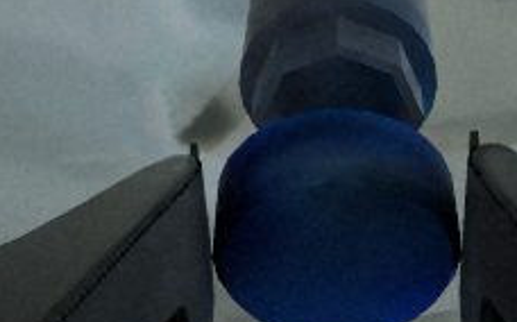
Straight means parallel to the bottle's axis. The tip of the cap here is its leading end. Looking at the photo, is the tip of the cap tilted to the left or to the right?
To the left.
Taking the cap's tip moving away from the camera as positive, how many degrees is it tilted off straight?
-6°
